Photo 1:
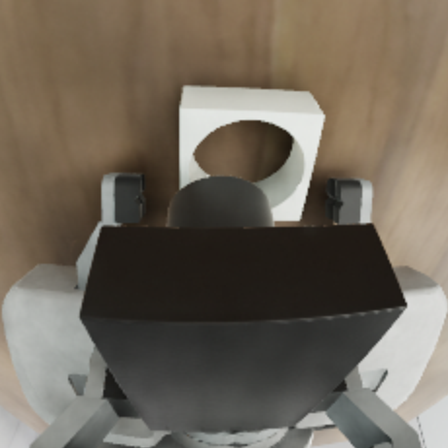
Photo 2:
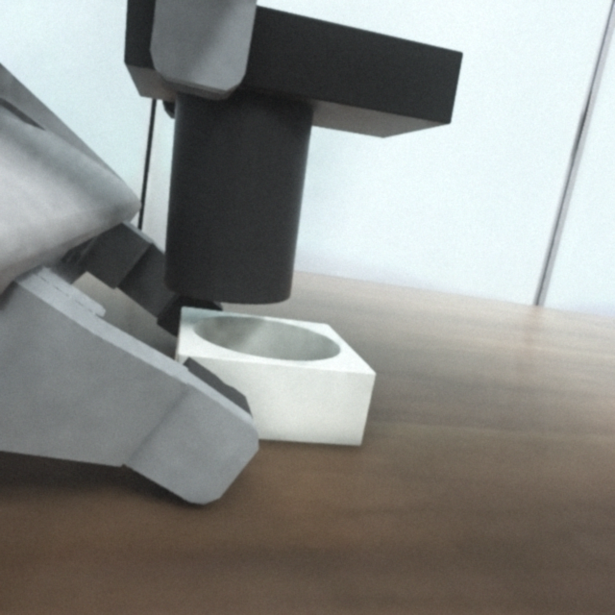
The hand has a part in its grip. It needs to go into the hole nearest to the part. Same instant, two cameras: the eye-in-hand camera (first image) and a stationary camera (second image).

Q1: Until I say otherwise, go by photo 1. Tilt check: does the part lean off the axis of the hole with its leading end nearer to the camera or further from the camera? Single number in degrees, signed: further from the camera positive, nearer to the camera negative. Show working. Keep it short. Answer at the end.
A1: Leading end at [219, 214]
50 mm back along its center line: [226, 348]
If it were straight, that would be at [225, 344]
The difference has a component of 4.1 px further from the camera
At about 1.68 px/mm, that's 4.1 / 1.68 = 2.4 mm
Its tail end leans asin(2.4 / 50) = 3° that way, so its leading end points nearer to the camera
=> -3
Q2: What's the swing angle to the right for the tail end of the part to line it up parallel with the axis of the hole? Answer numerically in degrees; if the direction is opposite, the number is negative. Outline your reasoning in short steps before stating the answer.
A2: Leading end at [219, 214]
50 mm back along its center line: [226, 348]
If it were straight, that would be at [225, 344]
The difference has a component of 0.1 px to the right
At about 3.91 px/mm, that's 0.1 / 3.91 = 0.0 mm
Its tail end leans asin(0.0 / 50) = 0° that way
=> 0
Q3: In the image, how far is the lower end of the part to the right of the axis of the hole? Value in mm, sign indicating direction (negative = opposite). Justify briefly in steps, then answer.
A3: Leading end at [219, 214], hole at [247, 171]
Gap along the axis ≈ 9.6 mm
Pushed straight in, it lands at [218, 197]
Its miss has a component of 31.2 px to the left
Scale that way ≈ 2.78 px/mm
Offset = 31.2 / 2.78 = 11.2 mm
=> -11.2
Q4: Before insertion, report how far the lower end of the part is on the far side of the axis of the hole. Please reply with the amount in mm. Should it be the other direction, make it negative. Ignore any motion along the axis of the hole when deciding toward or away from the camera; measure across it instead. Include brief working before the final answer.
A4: Photo 1: leading end at [219, 214], hole at [247, 171]
Photo 2: leading end at [227, 290], hole at [267, 336]
Let g be the gap along the axis, d the offset away from photo 1's camera, and s the offset to the right in photo 1
s ≈ -11.2 mm
In photo 1 it looks 13.2 mm out along the axis: 0.59 g + 0.81 d + 0.06 s = 13.2
In photo 2 it looks 11.1 mm out along the axis: 0.97 g - 0.08 d - 0.24 s = 11.1
Solving: g = 9.5 mm, d = 10.2 mm
=> 10.2
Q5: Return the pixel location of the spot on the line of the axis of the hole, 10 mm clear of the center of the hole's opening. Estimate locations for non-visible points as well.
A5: [250, 189]
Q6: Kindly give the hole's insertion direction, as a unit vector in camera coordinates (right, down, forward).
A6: [-0.01, -0.56, 0.83]
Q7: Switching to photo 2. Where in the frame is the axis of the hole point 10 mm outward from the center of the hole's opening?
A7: [273, 300]
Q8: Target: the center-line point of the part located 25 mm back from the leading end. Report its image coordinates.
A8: [236, 201]
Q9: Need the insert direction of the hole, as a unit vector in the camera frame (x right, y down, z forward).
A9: [-0.17, 0.97, 0.19]
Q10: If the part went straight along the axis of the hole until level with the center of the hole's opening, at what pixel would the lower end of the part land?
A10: [222, 322]
